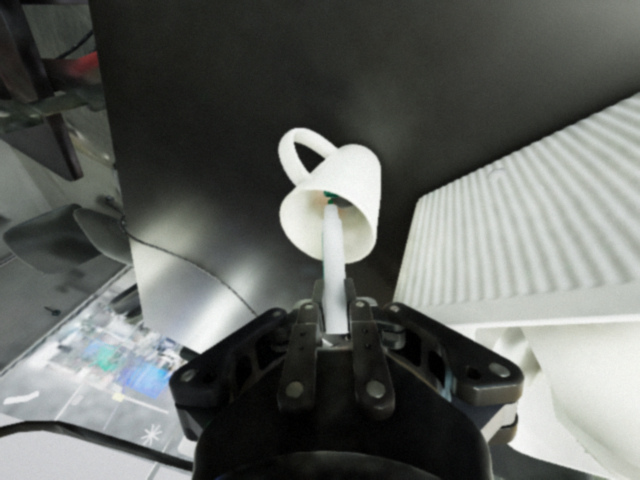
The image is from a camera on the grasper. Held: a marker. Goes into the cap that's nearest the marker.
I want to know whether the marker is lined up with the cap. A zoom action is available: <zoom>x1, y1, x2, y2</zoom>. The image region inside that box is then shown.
<zoom>260, 160, 360, 260</zoom>
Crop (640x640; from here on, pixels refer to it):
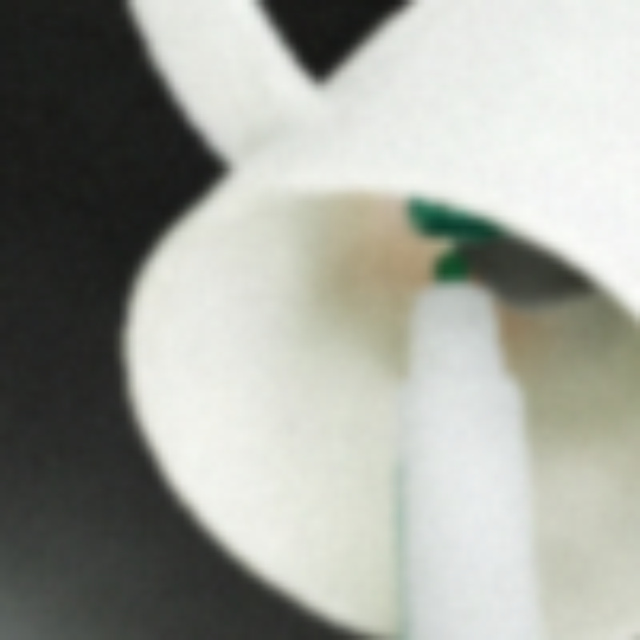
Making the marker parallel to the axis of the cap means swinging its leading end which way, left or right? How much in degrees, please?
right, 4°
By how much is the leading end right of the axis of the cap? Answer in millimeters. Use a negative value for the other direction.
-2
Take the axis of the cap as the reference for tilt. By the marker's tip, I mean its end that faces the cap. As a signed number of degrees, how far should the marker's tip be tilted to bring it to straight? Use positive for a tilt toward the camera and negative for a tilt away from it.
+15°
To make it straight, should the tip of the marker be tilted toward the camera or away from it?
The tip should be tilted 15° toward the camera.
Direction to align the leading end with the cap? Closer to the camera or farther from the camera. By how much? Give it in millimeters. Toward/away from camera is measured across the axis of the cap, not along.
Unclear from this view: probably between 8 mm closer and 7 mm farther. I'd look again from closer, or from another side.
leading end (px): [450, 254]
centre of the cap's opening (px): [464, 227]
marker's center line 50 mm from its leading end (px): [467, 596]
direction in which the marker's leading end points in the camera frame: [-0.03, -0.95, 0.31]
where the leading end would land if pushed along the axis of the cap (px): [451, 219]
